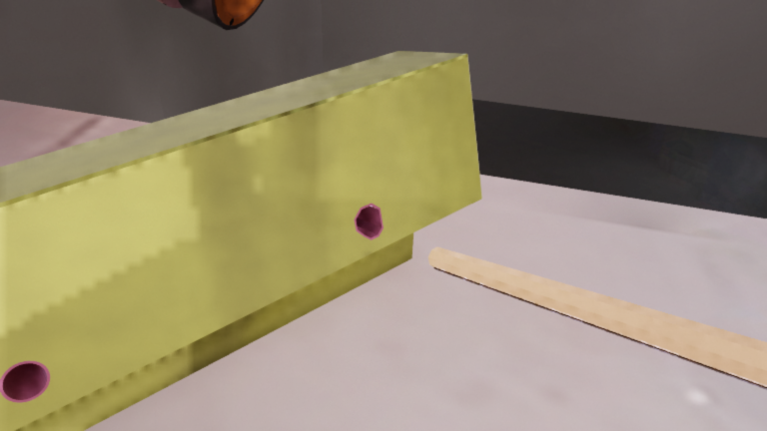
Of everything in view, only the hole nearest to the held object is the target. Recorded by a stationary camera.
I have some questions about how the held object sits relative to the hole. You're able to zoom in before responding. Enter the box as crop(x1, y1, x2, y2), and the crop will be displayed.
crop(300, 110, 540, 350)
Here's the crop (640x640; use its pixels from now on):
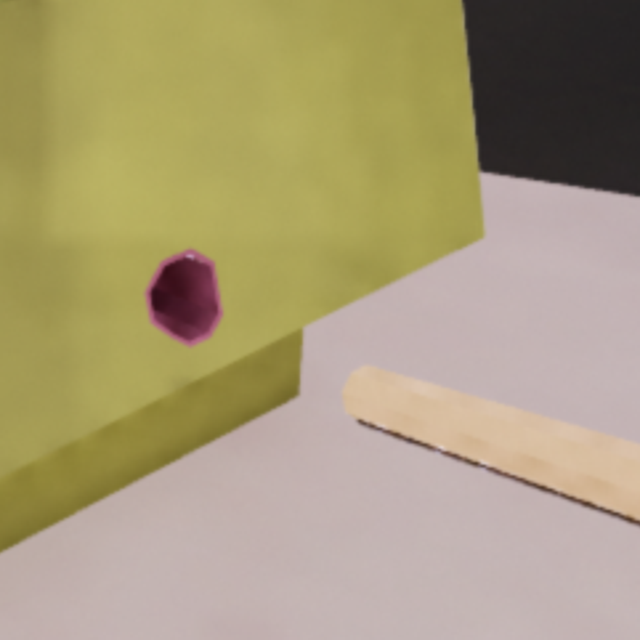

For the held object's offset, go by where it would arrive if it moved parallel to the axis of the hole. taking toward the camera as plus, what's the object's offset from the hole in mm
-5 mm

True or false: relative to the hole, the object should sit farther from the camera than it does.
False

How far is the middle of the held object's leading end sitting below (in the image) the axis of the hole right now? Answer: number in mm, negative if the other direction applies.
2

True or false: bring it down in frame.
False

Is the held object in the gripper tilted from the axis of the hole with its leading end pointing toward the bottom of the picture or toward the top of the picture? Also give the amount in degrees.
3.2° down
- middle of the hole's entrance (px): (184,300)
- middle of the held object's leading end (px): (362,398)
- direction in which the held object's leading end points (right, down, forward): [-0.59, -0.16, 0.79]
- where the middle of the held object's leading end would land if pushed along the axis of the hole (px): (213,334)
